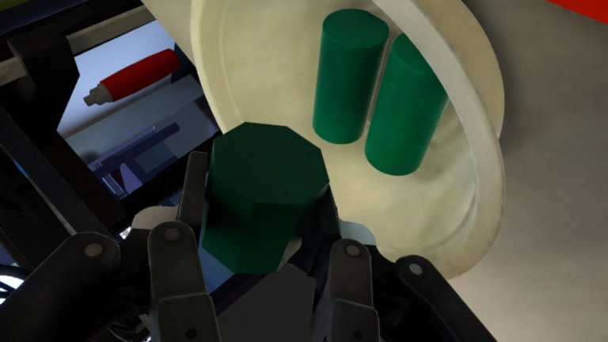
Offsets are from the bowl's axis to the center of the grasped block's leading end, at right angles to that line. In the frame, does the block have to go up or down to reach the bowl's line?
It has to go up in the frame.
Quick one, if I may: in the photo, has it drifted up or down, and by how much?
Down, 6.1 mm
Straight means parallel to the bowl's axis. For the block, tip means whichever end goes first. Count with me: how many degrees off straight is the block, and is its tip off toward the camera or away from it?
15.3 degrees, away from the camera.
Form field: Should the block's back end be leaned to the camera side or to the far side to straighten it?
The back end should be leaned 15.3° to the far side.
